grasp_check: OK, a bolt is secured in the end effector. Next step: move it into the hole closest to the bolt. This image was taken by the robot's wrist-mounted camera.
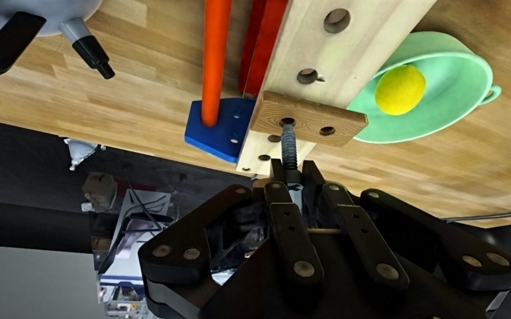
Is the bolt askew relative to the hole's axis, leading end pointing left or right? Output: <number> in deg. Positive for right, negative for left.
-0.9

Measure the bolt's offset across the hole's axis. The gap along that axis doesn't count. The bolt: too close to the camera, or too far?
Too close
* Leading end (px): (287, 126)
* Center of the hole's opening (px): (287, 123)
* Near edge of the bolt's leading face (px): (287, 123)
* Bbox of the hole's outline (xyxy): [279, 118, 295, 127]
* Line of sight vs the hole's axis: 52.8°
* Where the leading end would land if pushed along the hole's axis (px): (287, 121)
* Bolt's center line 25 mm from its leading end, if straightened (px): (288, 154)
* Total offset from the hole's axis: 2 mm
